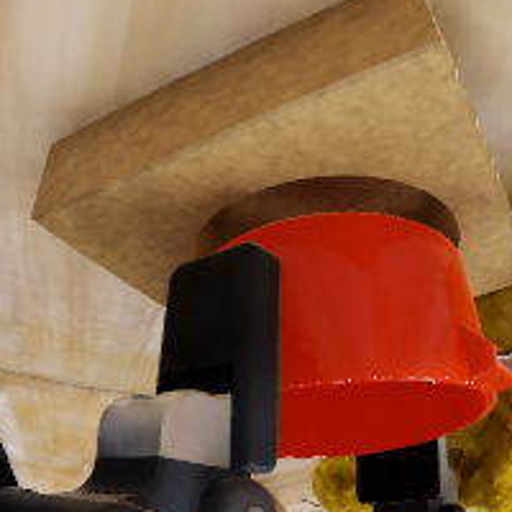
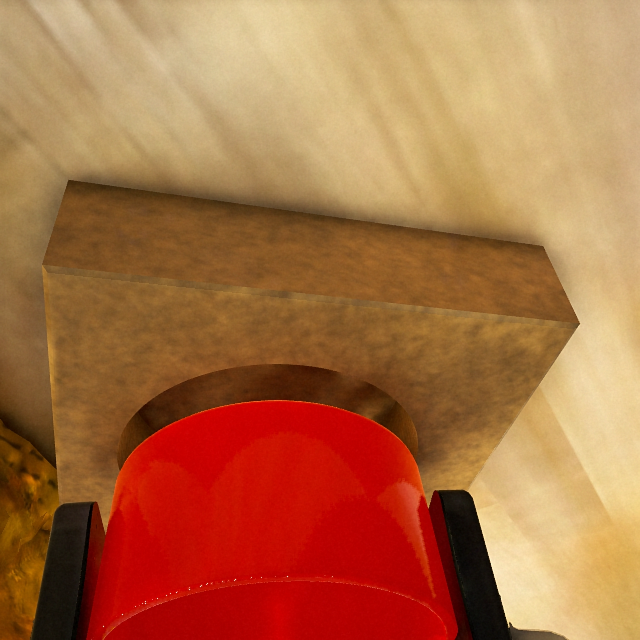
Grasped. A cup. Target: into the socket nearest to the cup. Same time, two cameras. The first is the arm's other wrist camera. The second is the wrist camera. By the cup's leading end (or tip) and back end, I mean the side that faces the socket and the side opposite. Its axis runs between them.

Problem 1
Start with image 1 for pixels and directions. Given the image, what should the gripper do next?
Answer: It's lined up and straight, so slide it straight in.
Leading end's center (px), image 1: (329, 285)
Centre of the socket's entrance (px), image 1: (327, 261)
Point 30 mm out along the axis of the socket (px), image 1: (338, 384)
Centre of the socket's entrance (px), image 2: (270, 462)
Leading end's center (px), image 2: (270, 488)
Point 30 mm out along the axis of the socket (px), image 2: (275, 604)
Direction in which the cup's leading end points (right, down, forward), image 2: [-0.08, -0.70, 0.71]
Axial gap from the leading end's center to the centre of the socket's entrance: 6 mm
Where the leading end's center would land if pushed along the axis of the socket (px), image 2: (269, 462)
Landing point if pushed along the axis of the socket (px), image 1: (327, 261)
